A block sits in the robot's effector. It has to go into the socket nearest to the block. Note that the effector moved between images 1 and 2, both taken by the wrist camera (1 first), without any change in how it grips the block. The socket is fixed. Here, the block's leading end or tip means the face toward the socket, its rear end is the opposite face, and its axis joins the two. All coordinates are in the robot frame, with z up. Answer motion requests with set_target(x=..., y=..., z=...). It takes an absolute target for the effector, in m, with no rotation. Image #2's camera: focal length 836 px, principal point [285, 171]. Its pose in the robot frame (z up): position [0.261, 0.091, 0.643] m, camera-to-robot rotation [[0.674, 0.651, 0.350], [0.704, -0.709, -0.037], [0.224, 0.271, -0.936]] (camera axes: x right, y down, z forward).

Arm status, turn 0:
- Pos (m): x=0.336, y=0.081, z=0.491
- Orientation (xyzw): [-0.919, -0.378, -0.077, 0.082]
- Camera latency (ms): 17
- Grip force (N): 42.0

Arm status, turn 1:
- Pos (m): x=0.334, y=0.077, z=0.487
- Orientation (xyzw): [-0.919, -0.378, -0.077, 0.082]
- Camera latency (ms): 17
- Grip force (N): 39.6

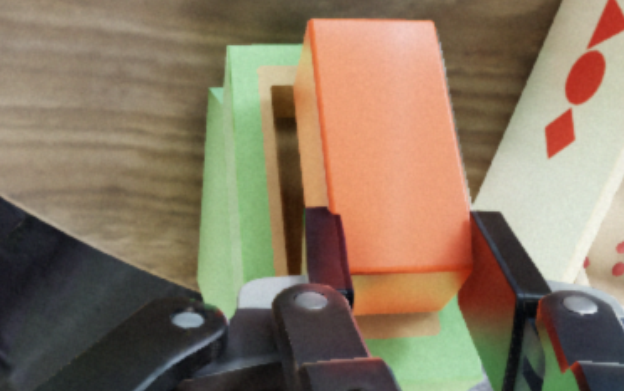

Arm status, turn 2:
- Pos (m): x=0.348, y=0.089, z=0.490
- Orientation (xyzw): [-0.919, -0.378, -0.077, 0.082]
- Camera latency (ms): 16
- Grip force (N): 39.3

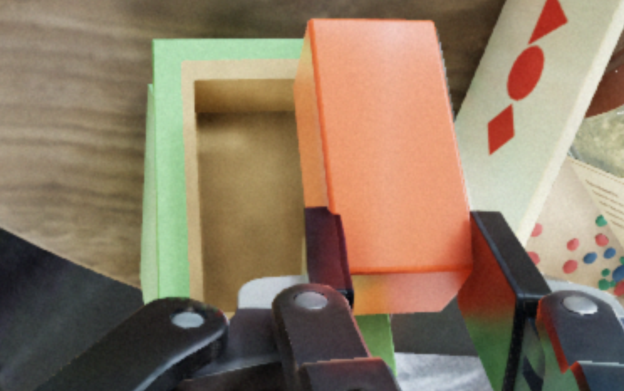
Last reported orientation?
[-0.919, -0.378, -0.077, 0.082]
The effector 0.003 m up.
set_target(x=0.348, y=0.089, z=0.493)
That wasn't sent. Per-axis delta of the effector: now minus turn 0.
x=0.012, y=0.008, z=-0.001
